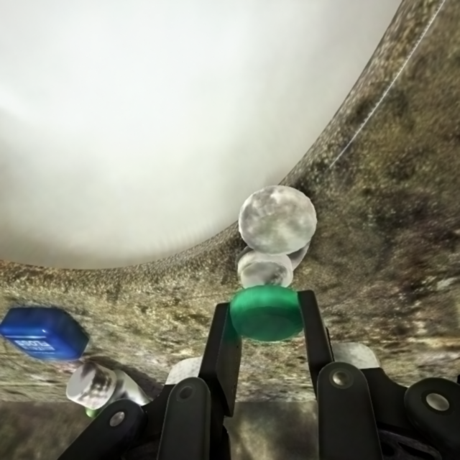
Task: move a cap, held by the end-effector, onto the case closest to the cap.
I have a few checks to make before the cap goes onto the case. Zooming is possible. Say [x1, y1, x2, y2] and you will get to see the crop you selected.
[190, 220, 320, 350]
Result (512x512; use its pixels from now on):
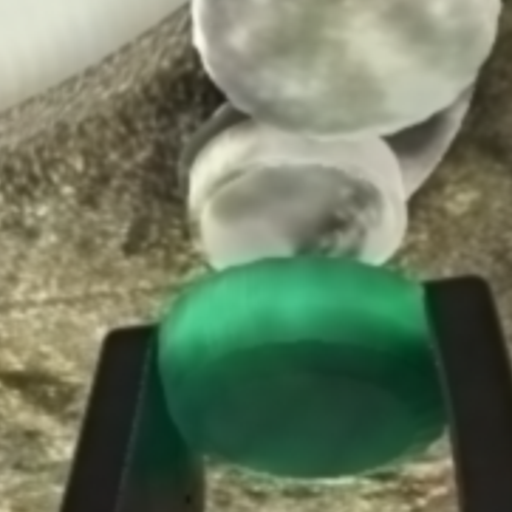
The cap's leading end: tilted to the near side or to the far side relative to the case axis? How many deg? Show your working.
Leading end at (304, 340)
10 mm back along its center line: (308, 426)
If it were straight, that would be at (310, 426)
The difference has a component of 0.2 px to the near side
At about 4.83 px/mm, that's 0.2 / 4.83 = 0.0 mm
Its tail end leans asin(0.0 / 10) = 0° that way
Final answer: 0°
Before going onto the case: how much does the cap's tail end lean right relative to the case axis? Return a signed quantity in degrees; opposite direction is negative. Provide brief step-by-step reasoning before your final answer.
Leading end at (304, 340)
10 mm back along its center line: (308, 426)
If it were straight, that would be at (310, 426)
The difference has a component of 1.9 px left
At about 9.84 px/mm, that's 1.9 / 9.84 = 0.2 mm
Its tail end leans asin(0.2 / 10) = 1° that way, so its leading end points right
Final answer: -1
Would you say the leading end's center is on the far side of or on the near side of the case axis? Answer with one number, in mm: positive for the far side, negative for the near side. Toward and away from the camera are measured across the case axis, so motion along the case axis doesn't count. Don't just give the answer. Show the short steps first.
Leading end at (304, 340), case at (297, 229)
Gap along the axis ≈ 18.0 mm
Pushed straight on, it lands at (294, 210)
Its miss has a component of 18.6 px to the near side
Scale that way ≈ 5.08 px/mm
Offset = 18.6 / 5.08 = 3.7 mm
Final answer: -3.7
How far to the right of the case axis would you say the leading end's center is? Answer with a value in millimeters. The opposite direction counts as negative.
-0.1
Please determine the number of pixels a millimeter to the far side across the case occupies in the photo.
5.0
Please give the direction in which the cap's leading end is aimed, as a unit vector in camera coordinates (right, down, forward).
[0.06, -0.67, 0.74]
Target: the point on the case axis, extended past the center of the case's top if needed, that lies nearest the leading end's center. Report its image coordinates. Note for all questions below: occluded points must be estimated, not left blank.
(306, 358)
